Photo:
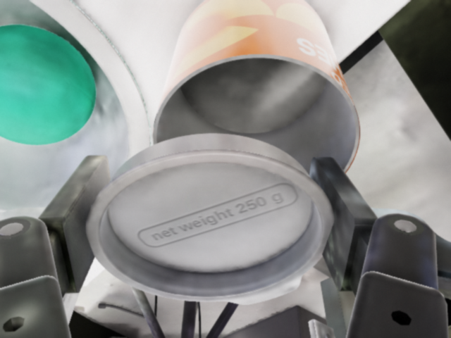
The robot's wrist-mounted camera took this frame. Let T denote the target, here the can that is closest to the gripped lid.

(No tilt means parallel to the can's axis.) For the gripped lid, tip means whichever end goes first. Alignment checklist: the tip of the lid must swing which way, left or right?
right
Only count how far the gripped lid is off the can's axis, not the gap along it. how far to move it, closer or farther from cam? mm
closer, 7.3 mm
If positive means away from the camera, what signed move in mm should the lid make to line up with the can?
-7.3 mm
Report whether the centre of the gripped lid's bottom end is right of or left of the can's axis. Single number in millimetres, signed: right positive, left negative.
-12.5
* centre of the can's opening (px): [254, 148]
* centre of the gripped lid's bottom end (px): [211, 215]
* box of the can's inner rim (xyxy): [156, 58, 355, 211]
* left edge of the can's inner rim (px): [156, 145]
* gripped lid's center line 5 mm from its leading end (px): [212, 229]
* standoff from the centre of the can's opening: 21.9 mm
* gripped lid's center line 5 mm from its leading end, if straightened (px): [210, 229]
